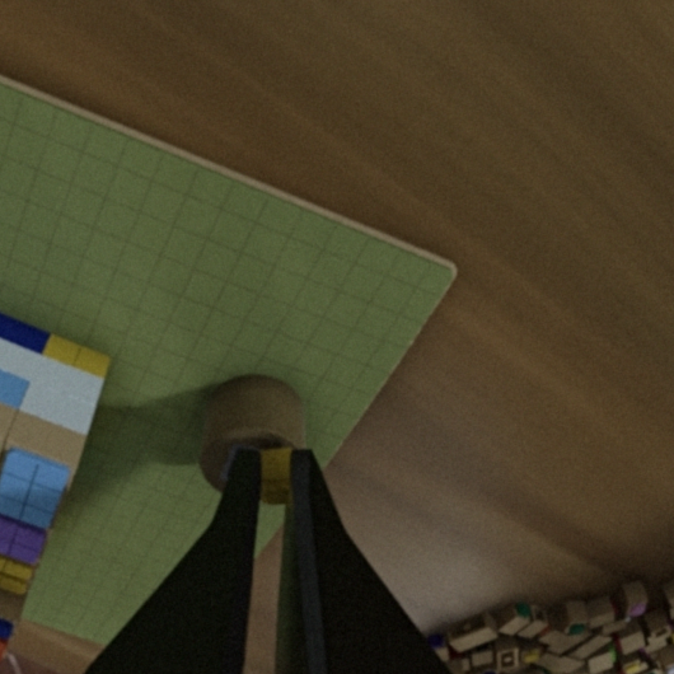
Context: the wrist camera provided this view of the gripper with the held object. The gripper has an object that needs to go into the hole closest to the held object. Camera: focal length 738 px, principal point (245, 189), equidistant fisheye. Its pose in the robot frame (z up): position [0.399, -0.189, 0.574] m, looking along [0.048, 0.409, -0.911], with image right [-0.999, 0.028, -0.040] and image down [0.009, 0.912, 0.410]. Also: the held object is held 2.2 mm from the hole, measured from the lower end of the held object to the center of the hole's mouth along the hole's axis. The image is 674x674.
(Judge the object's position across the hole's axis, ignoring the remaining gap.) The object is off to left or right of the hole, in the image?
Right

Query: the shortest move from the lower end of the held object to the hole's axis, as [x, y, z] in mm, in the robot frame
[5.9, 4.4, 0.0]

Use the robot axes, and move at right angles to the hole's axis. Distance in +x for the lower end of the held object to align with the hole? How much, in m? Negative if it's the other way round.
0.0059

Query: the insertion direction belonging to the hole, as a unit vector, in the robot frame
[0.00, 0.00, -1.00]

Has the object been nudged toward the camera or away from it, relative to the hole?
Toward it

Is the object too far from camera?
No

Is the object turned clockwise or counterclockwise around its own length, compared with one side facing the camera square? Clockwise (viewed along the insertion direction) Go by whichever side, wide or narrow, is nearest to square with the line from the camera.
Counterclockwise

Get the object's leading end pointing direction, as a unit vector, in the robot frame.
[-0.01, 0.00, -1.00]

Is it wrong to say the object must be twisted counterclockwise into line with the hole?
Yes

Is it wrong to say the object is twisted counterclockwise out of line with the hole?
No
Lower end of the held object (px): (277, 460)
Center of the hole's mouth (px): (252, 467)
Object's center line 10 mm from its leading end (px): (277, 492)
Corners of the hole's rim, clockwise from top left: (237, 447), (280, 457), (267, 485), (225, 476)
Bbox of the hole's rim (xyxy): [225, 447, 280, 485]
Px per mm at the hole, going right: 4.3
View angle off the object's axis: 45°
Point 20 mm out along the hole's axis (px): (249, 532)
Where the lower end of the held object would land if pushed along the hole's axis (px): (277, 454)
